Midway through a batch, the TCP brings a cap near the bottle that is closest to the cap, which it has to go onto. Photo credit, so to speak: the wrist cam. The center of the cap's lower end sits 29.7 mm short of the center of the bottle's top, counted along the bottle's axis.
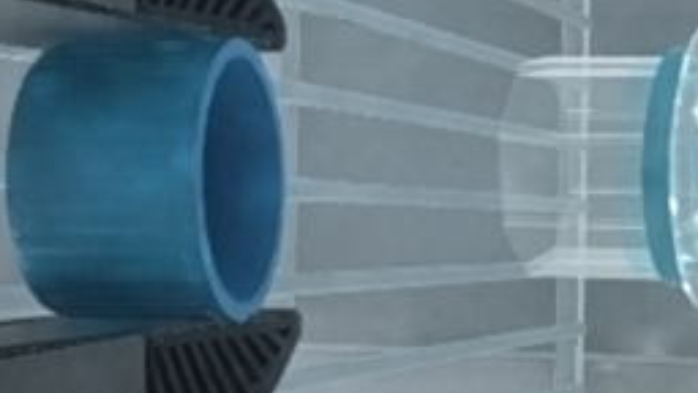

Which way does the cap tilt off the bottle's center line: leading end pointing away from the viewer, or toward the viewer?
Away
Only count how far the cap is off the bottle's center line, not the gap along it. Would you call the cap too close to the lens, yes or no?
Yes
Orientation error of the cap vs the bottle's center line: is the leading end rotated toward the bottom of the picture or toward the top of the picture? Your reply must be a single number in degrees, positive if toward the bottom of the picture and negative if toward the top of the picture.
-1
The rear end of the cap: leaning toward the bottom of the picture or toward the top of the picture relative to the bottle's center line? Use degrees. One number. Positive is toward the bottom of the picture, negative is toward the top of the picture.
1
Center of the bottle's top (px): [537, 165]
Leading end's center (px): [245, 180]
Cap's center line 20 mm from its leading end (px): [64, 182]
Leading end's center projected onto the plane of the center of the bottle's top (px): [496, 184]
